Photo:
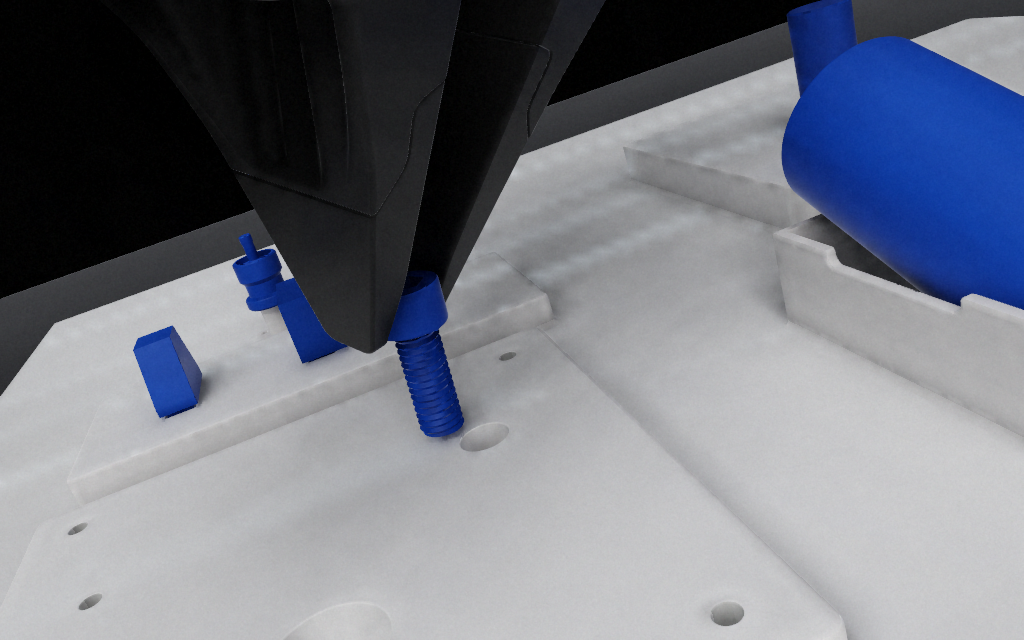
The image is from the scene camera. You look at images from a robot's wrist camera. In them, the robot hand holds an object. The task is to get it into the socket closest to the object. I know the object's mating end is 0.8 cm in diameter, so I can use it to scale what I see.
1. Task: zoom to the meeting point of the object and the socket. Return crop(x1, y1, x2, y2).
crop(360, 270, 600, 510)
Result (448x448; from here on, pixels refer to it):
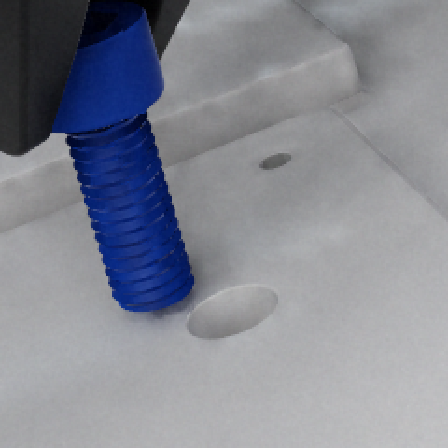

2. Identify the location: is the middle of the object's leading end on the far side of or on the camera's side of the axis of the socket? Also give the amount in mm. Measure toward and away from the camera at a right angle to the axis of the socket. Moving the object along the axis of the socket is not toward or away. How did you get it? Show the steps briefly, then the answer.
Leading end at (154, 290), socket at (231, 310)
Gap along the axis ≈ 1.6 mm
Pushed straight in, it lands at (159, 304)
Its miss has a component of 30.2 px away from the camera
Scale that way ≈ 4.8 px/mm
Offset = 30.2 / 4.8 = 6.3 mm
Answer: 6.3 mm to the far side

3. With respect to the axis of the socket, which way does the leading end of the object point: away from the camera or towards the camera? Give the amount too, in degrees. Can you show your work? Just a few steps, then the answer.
Leading end at (154, 290)
20 mm back along its center line: (100, 106)
If it were straight, that would be at (87, 109)
The difference has a component of 1.5 px towards the camera
At about 3.59 px/mm, that's 1.5 / 3.59 = 0.4 mm
Its rear end leans asin(0.4 / 20) = 1° that way, so its leading end points away from the camera
Answer: 1° away

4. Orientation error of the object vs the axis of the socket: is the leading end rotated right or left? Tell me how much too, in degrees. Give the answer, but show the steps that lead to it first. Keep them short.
Leading end at (154, 290)
20 mm back along its center line: (100, 106)
If it were straight, that would be at (87, 109)
The difference has a component of 14.0 px right
At about 10.82 px/mm, that's 14.0 / 10.82 = 1.3 mm
Its rear end leans asin(1.3 / 20) = 4° that way, so its leading end points left
Answer: 4° left

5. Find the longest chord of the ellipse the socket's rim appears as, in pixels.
94

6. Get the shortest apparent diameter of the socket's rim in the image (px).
44

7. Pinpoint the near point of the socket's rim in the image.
(240, 331)

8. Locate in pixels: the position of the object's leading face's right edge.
(194, 278)

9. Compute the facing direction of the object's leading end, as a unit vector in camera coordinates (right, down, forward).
[0.22, 0.90, 0.37]

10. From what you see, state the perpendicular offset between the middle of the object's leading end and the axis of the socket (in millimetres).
8.9
